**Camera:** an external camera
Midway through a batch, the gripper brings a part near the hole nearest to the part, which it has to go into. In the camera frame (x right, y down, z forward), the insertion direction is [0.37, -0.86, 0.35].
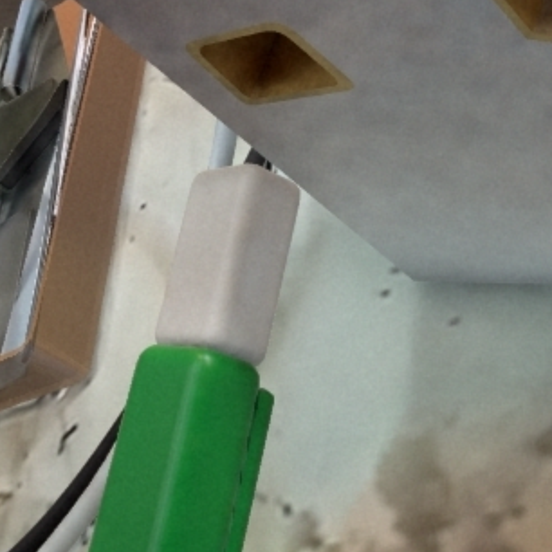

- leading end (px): (248, 175)
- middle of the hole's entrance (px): (264, 66)
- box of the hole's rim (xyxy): [199, 31, 338, 98]
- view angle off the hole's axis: 61°
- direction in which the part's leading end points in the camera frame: [0.24, -0.94, 0.24]
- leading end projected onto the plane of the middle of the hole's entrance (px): (291, 70)
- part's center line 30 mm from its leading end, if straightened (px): (124, 483)

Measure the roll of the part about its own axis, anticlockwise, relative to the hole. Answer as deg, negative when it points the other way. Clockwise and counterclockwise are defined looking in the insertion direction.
5

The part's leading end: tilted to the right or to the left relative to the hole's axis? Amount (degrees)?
left, 9°

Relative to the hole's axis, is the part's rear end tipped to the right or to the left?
right

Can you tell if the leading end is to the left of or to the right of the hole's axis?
right

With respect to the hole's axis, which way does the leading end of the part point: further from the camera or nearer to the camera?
nearer

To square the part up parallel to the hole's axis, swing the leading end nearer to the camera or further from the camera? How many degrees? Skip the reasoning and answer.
further, 6°

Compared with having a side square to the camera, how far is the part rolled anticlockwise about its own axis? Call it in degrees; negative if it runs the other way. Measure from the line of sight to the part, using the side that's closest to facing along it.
-36

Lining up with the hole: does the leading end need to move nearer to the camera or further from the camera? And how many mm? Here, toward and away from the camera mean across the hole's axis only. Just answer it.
further, 1.3 mm

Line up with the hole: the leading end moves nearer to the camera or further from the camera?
further
